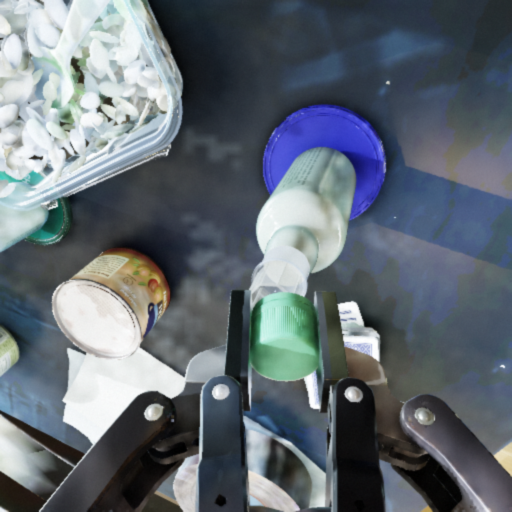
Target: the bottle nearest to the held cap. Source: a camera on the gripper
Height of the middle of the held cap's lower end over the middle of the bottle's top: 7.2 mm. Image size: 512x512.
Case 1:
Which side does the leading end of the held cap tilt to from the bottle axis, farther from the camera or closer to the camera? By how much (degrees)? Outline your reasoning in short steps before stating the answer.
Leading end at [284, 315]
20 mm back along its center line: [285, 358]
If it were straight, that would be at [271, 350]
The difference has a component of 3.9 px farther from the camera
At about 2.16 px/mm, that's 3.9 / 2.16 = 1.8 mm
Its tail end leans asin(1.8 / 20) = 5° that way, so its leading end points closer to the camera
=> 5 degrees closer

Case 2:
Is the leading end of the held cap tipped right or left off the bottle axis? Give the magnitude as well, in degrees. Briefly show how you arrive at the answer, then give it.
Leading end at [284, 315]
20 mm back along its center line: [285, 358]
If it were straight, that would be at [271, 350]
The difference has a component of 15.6 px right
At about 2.95 px/mm, that's 15.6 / 2.95 = 5.3 mm
Its tail end leans asin(5.3 / 20) = 15° that way, so its leading end points left
=> 15 degrees left

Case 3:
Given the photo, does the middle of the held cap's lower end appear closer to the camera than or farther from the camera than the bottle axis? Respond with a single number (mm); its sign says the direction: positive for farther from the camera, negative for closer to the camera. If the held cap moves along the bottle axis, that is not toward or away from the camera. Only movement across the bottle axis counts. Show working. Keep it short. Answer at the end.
Leading end at [284, 315], bottle at [270, 303]
Gap along the axis ≈ 7.2 mm
Pushed straight on, it lands at [287, 304]
Its miss has a component of 5.3 px closer to the camera
Scale that way ≈ 2.0 px/mm
Offset = 5.3 / 2.0 = 2.6 mm
=> -2.6

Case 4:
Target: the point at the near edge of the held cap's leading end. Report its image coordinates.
[294, 292]

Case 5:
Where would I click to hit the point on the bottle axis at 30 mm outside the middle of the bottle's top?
[249, 354]

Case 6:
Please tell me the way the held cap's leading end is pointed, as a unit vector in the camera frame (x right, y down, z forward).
[0.03, -0.62, 0.78]

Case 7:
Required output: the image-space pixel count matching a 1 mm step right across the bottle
2.5
